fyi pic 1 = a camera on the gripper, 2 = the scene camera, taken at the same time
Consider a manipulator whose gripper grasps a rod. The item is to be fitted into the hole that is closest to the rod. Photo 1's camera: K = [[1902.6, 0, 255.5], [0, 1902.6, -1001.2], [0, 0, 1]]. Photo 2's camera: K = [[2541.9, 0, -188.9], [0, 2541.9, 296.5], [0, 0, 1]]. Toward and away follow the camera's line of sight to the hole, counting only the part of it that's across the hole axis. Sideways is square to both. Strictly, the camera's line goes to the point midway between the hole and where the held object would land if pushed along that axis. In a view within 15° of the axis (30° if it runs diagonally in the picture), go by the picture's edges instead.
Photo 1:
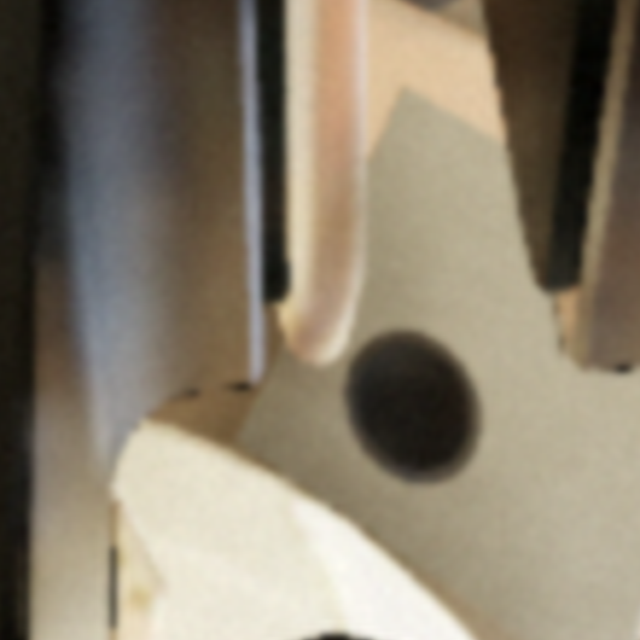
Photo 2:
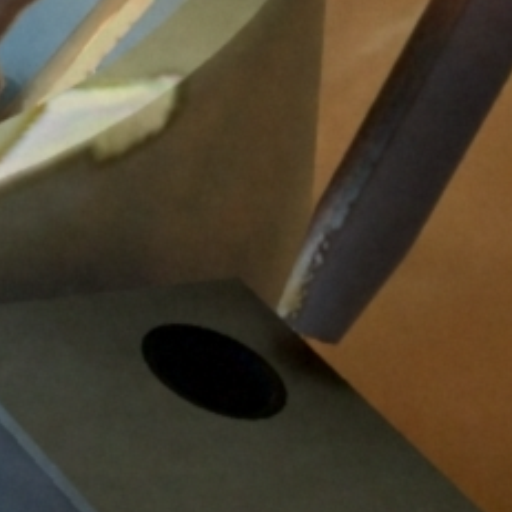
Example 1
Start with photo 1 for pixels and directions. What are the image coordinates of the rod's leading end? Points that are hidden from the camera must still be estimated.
(317, 329)

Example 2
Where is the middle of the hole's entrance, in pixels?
(413, 405)

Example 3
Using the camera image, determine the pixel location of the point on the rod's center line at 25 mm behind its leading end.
(314, 106)

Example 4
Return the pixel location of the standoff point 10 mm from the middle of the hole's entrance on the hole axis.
(443, 325)

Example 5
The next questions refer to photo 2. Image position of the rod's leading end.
(308, 325)

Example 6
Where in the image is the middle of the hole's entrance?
(214, 370)

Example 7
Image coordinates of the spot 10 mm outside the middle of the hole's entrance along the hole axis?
(273, 248)

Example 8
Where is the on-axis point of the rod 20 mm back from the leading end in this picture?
(453, 66)

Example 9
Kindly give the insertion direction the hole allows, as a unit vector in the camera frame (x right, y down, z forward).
[-0.29, 0.80, 0.52]

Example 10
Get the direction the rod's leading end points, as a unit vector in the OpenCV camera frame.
[-0.40, 0.84, 0.36]

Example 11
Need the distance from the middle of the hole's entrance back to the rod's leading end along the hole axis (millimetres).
2.4 mm

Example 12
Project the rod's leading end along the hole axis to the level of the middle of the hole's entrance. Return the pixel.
(294, 353)

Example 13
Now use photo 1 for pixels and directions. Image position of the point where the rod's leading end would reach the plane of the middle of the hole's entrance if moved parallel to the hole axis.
(310, 348)

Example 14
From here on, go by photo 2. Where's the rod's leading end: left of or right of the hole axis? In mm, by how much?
Right, 4.3 mm

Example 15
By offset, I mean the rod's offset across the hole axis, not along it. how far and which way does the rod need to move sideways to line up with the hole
4.3 mm left

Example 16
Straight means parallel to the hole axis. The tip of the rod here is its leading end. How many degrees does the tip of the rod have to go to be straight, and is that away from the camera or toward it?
11°, away from the camera

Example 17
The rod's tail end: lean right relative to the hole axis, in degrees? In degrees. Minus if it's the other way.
3

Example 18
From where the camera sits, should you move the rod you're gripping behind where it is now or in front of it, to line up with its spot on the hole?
In front

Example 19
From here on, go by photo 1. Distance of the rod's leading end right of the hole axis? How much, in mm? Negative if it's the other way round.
-8.2

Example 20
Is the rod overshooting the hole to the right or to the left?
left
